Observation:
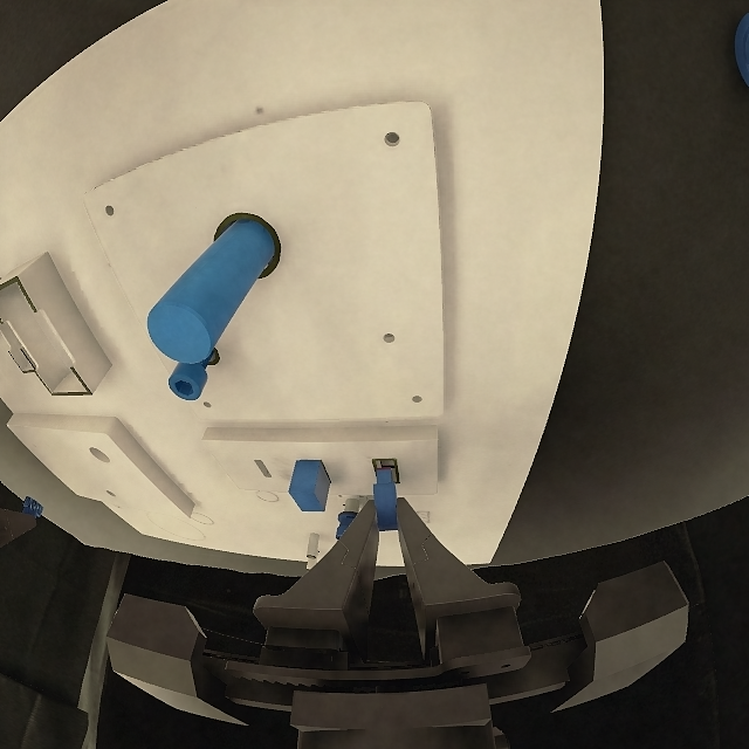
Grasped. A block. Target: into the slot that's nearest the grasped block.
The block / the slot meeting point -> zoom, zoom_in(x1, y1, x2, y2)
zoom_in(310, 430, 430, 550)
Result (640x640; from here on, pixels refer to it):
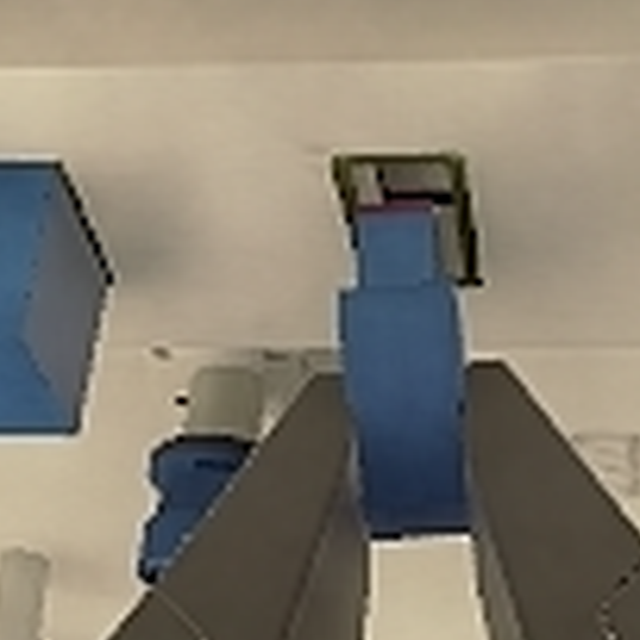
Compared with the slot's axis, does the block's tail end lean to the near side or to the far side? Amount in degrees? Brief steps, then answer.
If it were straight, the block would be seen about 59° from end-on
It's seen about 64° from end-on
Its tail end leans 64 - 59 = 5° to the far side, so its leading end points to the near side
Final answer: 5° to the far side
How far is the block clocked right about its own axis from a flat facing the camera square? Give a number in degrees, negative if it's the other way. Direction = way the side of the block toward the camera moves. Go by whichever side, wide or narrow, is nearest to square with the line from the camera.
-4
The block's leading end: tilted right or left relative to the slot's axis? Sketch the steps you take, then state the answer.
Leading end at (404, 246)
20 mm back along its center line: (414, 452)
If it were straight, that would be at (391, 445)
The difference has a component of 23.9 px right
At about 11.86 px/mm, that's 23.9 / 11.86 = 2.0 mm
Its tail end leans asin(2.0 / 20) = 6° that way, so its leading end points left
Final answer: left
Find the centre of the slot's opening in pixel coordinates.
(410, 225)
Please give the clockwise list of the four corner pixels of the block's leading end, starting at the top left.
(355, 203), (432, 197), (448, 285), (378, 291)
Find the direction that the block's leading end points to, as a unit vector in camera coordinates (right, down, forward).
[-0.03, -0.75, 0.67]
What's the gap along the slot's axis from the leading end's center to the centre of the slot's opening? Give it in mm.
2.3 mm
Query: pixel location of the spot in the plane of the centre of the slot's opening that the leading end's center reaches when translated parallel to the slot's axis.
(405, 225)
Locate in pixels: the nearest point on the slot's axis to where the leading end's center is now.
(408, 247)
